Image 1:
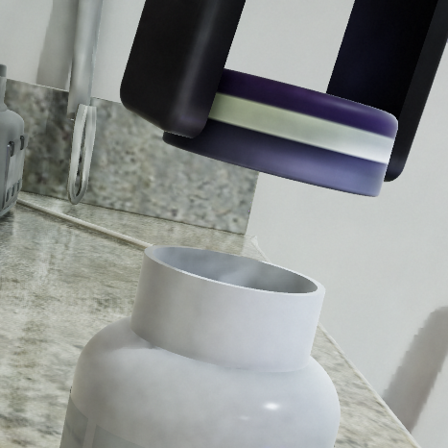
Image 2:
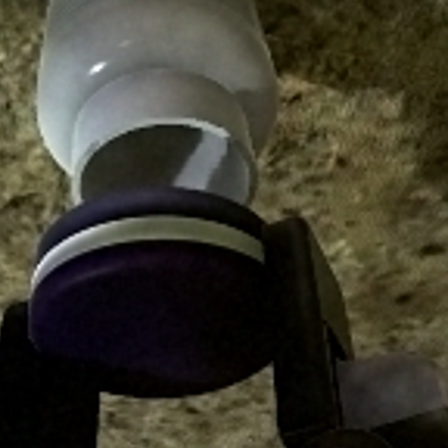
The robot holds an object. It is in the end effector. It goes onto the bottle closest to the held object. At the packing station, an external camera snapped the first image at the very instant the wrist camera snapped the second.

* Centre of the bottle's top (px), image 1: (235, 269)
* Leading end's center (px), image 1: (270, 168)
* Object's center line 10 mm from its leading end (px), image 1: (284, 113)
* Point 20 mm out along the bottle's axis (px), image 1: (259, 161)
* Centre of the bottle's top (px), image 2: (165, 189)
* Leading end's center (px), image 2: (159, 269)
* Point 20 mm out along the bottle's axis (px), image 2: (172, 274)
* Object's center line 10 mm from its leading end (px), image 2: (160, 319)
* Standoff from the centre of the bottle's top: 19.2 mm
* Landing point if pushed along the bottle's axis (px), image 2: (153, 187)
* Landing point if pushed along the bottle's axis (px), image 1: (247, 271)
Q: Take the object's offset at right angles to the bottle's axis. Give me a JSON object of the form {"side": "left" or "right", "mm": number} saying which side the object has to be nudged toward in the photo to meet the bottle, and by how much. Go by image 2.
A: {"side": "right", "mm": 2.1}
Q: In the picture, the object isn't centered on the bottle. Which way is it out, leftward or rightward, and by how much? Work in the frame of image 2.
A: Leftward, 2.1 mm
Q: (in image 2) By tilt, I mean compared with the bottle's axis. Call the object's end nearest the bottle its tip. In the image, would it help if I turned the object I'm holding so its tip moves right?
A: No
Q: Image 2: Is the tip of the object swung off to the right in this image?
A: Yes.
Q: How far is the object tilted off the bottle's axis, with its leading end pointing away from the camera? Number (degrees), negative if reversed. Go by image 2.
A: -1
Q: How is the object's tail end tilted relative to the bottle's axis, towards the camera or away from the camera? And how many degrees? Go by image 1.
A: 1° away
